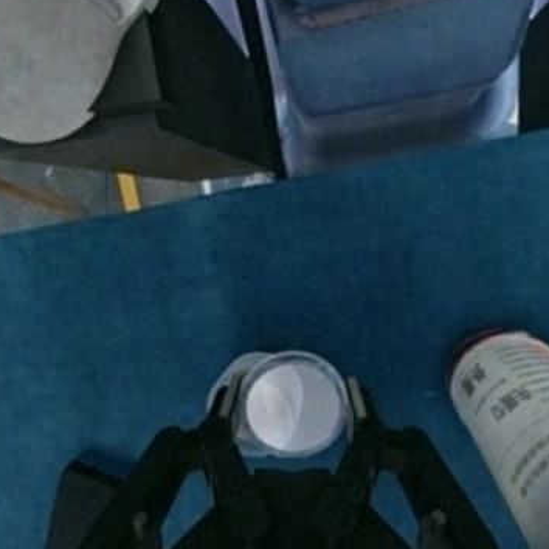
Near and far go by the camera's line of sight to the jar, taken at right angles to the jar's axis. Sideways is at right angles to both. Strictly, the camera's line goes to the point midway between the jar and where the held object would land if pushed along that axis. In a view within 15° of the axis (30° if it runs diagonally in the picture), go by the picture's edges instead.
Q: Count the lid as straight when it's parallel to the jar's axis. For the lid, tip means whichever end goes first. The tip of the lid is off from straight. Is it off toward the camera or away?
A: away
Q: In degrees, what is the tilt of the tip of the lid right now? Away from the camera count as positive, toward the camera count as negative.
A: +7°
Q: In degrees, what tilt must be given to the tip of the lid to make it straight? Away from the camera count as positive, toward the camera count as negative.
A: -7°
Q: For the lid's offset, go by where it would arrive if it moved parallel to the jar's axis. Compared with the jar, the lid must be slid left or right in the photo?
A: Left
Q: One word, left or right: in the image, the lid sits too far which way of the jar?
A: right
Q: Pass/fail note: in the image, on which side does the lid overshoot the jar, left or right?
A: Right
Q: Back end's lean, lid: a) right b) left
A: a
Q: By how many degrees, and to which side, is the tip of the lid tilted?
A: 7° to the left
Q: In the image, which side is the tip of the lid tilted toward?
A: Left
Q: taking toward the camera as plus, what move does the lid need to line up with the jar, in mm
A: -30 mm
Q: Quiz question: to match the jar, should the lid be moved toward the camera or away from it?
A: Away from it
